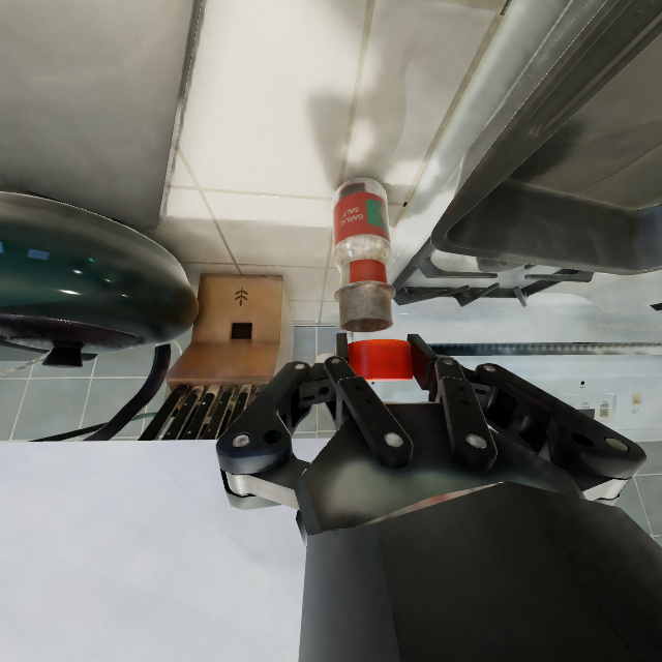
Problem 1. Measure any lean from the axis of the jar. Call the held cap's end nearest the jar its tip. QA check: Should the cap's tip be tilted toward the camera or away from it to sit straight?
The tip should be tilted 1.9° away from the camera.

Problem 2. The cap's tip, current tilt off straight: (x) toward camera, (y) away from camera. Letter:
x

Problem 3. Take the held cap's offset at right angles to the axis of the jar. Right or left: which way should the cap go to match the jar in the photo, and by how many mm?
Left, 6.7 mm

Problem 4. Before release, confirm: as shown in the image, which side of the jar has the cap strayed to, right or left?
Right

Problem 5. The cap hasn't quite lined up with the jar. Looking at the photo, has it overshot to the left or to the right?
It has overshot to the right.
